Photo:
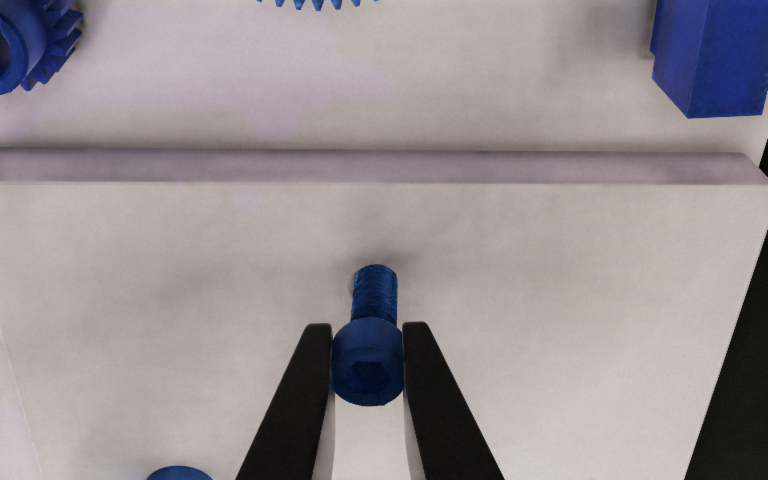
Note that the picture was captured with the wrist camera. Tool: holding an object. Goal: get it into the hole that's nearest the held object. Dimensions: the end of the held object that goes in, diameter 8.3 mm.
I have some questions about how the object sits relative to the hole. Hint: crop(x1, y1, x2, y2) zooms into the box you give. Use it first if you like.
crop(260, 180, 460, 380)
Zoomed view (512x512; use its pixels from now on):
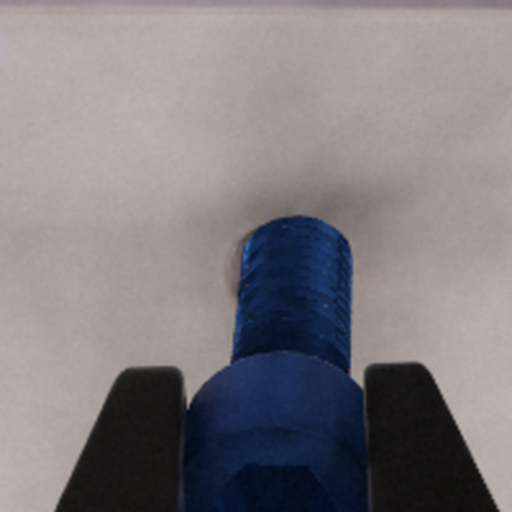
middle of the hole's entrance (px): (288, 271)
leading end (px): (297, 258)
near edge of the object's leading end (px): (294, 211)
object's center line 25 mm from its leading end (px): (279, 477)
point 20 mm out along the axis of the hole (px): (298, 441)
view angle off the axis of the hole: 36 degrees
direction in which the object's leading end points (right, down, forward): [0.04, -0.51, 0.86]
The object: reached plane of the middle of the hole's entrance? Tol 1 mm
no
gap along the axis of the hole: 4.4 mm
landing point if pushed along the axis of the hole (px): (295, 224)
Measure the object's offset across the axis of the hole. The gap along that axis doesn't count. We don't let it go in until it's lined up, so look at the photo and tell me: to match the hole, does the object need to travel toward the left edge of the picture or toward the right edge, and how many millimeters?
Toward the left edge, 0.7 mm
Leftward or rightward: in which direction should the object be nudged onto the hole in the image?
Leftward
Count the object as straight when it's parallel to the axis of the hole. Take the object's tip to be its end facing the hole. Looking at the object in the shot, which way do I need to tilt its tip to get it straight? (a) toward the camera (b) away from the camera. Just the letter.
a
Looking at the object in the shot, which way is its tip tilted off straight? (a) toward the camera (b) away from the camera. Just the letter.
b
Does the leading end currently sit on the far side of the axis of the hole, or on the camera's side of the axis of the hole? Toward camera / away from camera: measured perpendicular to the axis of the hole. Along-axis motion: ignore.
camera's side
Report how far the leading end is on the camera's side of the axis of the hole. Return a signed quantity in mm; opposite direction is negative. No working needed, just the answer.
4.3
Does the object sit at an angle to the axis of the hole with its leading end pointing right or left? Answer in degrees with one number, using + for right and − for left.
5
